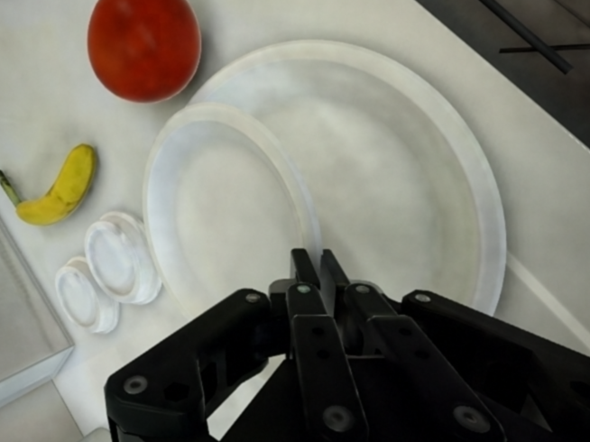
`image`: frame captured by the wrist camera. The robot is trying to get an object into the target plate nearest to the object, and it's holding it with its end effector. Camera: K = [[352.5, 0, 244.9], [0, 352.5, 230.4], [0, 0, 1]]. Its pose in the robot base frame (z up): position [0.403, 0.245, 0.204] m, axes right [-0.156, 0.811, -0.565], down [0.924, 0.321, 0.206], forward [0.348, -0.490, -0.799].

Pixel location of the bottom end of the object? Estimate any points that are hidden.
[225, 232]
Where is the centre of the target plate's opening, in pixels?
[280, 243]
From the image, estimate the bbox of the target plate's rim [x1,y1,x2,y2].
[164, 62, 477, 398]
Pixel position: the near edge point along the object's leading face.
[291, 201]
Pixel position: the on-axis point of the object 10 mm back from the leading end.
[213, 236]
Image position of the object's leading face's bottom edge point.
[257, 318]
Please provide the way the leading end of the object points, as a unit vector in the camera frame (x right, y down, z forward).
[0.68, -0.23, 0.70]
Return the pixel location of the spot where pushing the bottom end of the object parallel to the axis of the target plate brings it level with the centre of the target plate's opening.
[242, 226]
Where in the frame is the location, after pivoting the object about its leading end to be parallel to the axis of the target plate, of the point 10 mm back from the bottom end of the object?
[215, 236]
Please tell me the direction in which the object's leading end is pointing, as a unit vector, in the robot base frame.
[-0.07, 0.14, -0.99]
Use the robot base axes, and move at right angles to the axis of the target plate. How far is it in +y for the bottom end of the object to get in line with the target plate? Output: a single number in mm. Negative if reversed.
29.2
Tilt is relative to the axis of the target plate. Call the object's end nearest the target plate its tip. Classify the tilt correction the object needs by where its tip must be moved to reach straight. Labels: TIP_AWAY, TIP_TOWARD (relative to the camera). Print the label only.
TIP_AWAY
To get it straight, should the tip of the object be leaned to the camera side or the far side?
Lean it 9° to the far side.
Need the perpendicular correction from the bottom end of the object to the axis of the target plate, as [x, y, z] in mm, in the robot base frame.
[1.0, 29.2, 0.0]
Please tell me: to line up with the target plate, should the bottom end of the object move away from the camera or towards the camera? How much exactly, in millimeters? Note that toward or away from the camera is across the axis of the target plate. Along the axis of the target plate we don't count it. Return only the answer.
Towards, 22.4 mm
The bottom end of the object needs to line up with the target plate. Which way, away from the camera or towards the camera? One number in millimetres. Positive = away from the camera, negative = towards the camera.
-22.4
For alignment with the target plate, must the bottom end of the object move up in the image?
No
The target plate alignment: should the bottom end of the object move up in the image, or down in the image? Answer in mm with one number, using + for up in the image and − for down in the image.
-18.7
